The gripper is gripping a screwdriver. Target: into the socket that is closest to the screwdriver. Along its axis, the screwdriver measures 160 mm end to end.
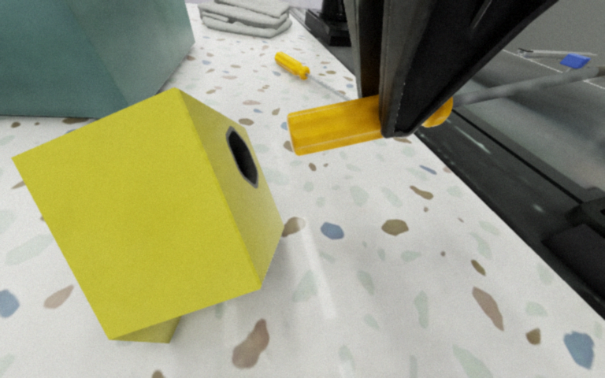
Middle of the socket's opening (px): [244, 157]
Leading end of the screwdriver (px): [289, 136]
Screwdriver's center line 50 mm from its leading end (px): [402, 112]
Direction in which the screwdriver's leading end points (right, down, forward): [-0.97, 0.22, -0.06]
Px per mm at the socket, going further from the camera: 0.7
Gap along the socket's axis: 19 mm
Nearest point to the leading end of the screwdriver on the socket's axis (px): [290, 140]
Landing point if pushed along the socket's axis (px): [247, 152]
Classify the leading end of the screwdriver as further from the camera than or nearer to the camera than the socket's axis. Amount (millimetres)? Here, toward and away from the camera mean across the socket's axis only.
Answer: Further, 7 mm
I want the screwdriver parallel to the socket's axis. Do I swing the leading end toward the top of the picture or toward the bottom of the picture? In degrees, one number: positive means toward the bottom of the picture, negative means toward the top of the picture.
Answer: 9
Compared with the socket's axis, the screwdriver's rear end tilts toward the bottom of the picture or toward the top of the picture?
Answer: Down
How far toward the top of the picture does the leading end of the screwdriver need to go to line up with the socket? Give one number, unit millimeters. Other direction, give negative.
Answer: -1
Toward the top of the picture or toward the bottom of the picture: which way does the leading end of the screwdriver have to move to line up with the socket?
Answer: Down
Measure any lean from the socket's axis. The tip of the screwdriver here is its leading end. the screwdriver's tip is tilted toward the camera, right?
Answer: yes
